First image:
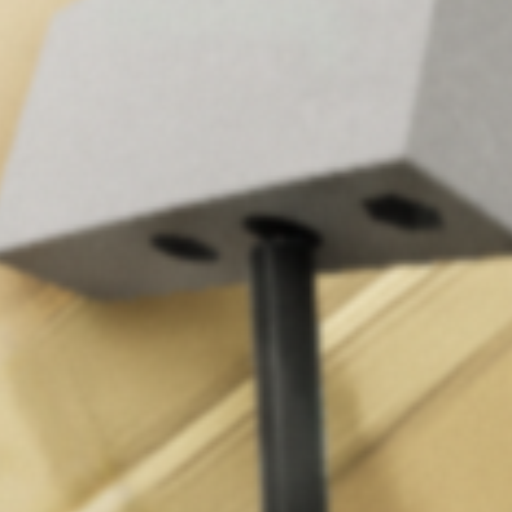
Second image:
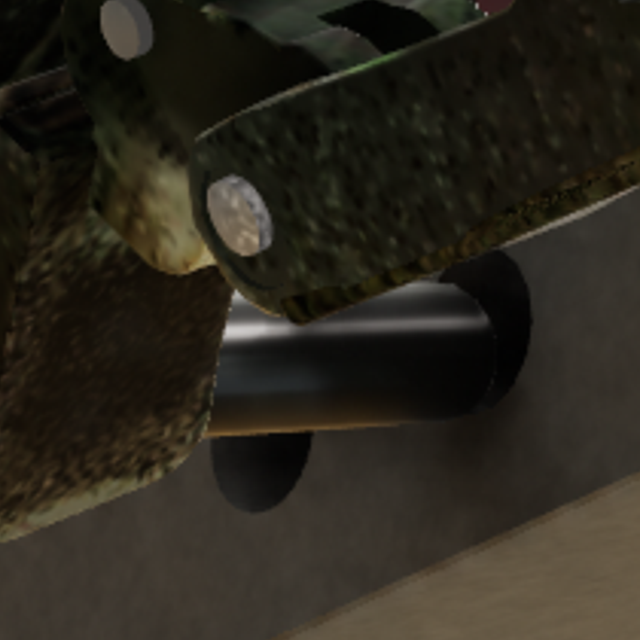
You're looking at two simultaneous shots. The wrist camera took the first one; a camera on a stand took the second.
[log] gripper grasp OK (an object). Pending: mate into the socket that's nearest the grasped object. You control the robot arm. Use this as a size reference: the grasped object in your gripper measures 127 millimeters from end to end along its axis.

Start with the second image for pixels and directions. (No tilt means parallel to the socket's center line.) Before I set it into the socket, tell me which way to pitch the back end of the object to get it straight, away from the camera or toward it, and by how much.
Away from the camera by 15°
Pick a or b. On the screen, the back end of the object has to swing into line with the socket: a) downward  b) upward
b
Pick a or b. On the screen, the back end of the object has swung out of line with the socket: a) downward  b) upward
a
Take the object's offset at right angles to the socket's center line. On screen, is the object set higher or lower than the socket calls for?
lower
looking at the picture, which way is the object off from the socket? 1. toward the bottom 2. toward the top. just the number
1
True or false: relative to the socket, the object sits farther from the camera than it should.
True
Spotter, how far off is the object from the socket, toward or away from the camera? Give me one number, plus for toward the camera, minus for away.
-0.9 mm
